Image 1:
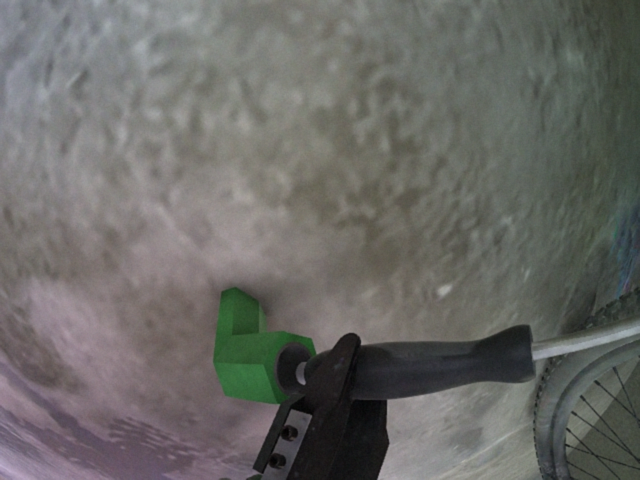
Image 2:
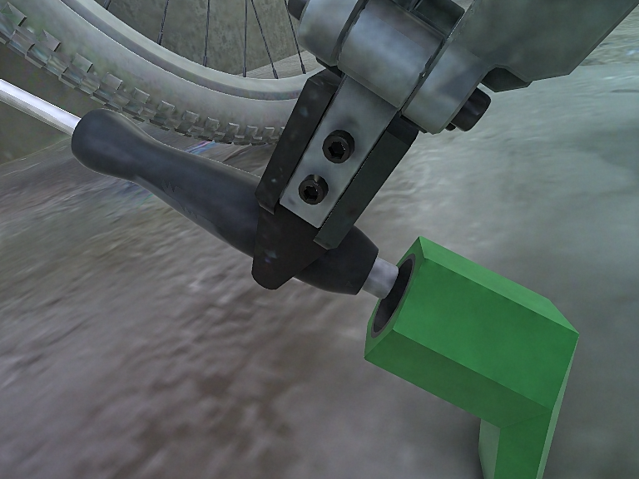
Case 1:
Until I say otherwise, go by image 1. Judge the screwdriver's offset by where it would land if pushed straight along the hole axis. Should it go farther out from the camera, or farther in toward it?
Farther in toward the camera, 3.6 mm.
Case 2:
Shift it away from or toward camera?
Toward
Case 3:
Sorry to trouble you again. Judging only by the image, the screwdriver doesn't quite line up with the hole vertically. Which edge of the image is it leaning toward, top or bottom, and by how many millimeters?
Bottom, 1.7 mm
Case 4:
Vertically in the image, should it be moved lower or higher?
Higher
